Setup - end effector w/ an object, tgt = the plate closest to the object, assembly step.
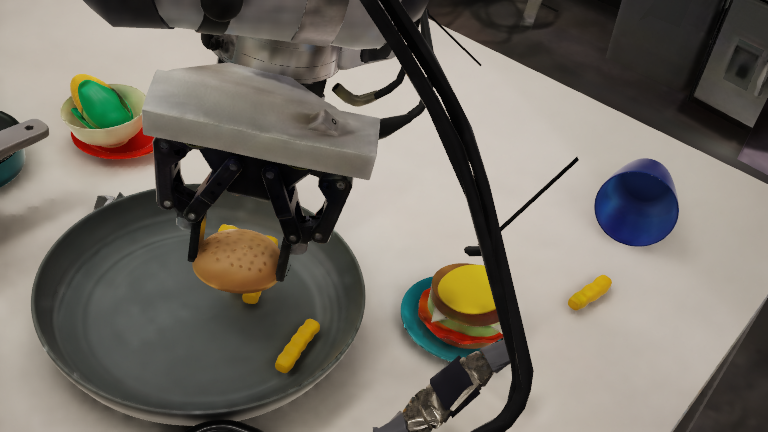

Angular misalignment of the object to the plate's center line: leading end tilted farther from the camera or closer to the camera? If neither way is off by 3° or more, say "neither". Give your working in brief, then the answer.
If it were straight, the object would be seen about 47° from end-on
It's seen about 53° from end-on
Its rear end leans 53 - 47 = 6° farther from the camera, so its leading end points closer to the camera
Final answer: closer

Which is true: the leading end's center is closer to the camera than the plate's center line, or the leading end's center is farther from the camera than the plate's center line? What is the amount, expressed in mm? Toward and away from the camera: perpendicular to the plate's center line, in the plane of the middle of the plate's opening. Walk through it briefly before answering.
Leading end at (237, 267), plate at (205, 281)
Gap along the axis ≈ 11.3 mm
Pushed straight in, it lands at (237, 277)
Its miss has a component of 3.8 px farther from the camera
Scale that way ≈ 0.89 px/mm
Offset = 3.8 / 0.89 = 4.3 mm
Final answer: farther, 4.3 mm

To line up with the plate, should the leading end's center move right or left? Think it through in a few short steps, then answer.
Leading end at (237, 267), plate at (205, 281)
Gap along the axis ≈ 11.3 mm
Pushed straight in, it lands at (237, 277)
Its miss has a component of 31.9 px right
Scale that way ≈ 1.31 px/mm
Offset = 31.9 / 1.31 = 24.4 mm
Final answer: left

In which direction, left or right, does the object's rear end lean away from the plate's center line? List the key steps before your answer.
Leading end at (237, 267)
20 mm back along its center line: (240, 246)
If it were straight, that would be at (238, 247)
The difference has a component of 2.6 px right
At about 1.33 px/mm, that's 2.6 / 1.33 = 2.0 mm
Its rear end leans asin(2.0 / 20) = 6° that way, so its leading end points left
Final answer: right
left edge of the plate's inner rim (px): (36, 281)
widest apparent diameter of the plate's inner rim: 328 px
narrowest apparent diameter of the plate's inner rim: 224 px
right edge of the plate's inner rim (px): (361, 281)
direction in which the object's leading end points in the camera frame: [-0.22, 0.83, 0.52]
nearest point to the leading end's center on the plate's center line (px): (205, 270)
